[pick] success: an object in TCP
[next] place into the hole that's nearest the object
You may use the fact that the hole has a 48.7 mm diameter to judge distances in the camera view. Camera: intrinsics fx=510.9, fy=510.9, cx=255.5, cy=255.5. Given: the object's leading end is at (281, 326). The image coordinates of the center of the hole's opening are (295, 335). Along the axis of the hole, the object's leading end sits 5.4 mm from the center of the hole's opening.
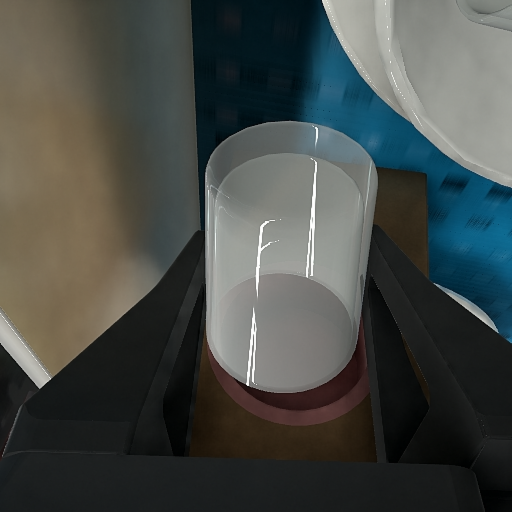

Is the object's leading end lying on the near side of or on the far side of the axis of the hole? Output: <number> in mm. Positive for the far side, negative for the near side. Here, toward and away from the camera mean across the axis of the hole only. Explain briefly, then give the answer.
Leading end at (281, 326), hole at (295, 335)
Gap along the axis ≈ 5.4 mm
Pushed straight in, it lands at (280, 333)
Its miss has a component of 0.4 px to the far side
Scale that way ≈ 2.81 px/mm
Offset = 0.4 / 2.81 = 0.1 mm
=> 0.1

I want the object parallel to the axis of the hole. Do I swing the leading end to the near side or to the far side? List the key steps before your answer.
If it were straight, the object would be seen about 26° from end-on
It's seen about 36° from end-on
Its rear end leans 36 - 26 = 10° to the far side, so its leading end points to the near side
=> far side

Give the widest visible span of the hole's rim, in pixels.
151 px

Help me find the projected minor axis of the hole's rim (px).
137 px

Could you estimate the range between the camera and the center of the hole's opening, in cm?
16.9 cm

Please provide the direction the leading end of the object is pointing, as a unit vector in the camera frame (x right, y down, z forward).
[0.00, 0.69, 0.72]

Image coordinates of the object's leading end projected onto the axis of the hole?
(296, 328)

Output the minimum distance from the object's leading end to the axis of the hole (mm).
4.7 mm
